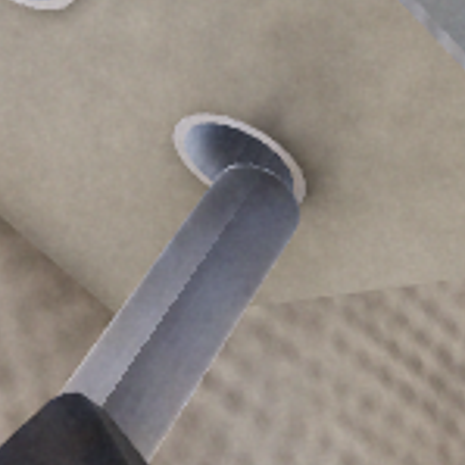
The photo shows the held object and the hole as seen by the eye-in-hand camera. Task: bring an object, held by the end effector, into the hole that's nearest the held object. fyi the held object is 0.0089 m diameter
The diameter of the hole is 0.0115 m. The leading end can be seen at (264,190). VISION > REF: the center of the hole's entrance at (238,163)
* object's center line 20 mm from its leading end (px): (155,351)
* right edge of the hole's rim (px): (291,193)
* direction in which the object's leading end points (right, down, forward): [0.52, -0.61, 0.60]

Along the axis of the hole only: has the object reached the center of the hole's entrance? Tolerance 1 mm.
yes
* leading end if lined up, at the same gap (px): (233,171)
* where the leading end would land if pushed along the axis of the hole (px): (269,183)

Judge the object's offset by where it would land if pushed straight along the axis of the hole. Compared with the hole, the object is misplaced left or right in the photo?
Right

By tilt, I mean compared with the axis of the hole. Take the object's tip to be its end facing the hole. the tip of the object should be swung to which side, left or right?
left

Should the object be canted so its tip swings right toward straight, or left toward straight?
Left

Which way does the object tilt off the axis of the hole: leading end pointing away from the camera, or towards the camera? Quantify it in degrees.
away, 5°
